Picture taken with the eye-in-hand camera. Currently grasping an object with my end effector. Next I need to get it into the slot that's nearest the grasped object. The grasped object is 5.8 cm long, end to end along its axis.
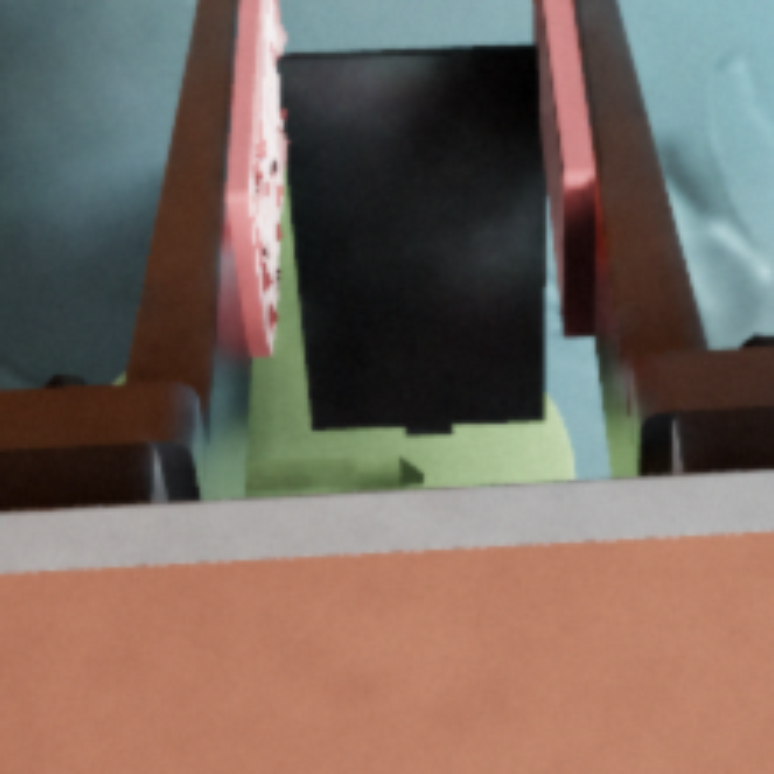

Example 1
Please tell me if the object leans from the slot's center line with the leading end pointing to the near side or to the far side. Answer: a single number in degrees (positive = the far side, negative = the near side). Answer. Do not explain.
-3

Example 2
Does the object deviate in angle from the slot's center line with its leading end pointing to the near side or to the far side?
near side

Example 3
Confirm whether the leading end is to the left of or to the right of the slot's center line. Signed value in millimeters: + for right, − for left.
15.3

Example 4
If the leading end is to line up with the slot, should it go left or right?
left

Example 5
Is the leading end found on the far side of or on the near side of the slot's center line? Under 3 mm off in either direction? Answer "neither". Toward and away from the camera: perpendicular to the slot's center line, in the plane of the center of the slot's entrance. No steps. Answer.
near side

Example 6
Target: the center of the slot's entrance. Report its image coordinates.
[316, 473]

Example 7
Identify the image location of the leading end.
[429, 431]

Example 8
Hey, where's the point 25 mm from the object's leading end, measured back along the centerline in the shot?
[421, 277]

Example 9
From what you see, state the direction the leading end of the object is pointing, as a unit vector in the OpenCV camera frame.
[0.03, 0.79, 0.61]

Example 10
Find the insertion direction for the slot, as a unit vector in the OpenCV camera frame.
[0.03, 0.76, 0.65]

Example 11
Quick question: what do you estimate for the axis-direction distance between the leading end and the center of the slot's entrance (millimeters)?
29.7

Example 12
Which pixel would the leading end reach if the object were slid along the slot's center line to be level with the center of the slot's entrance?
[436, 582]
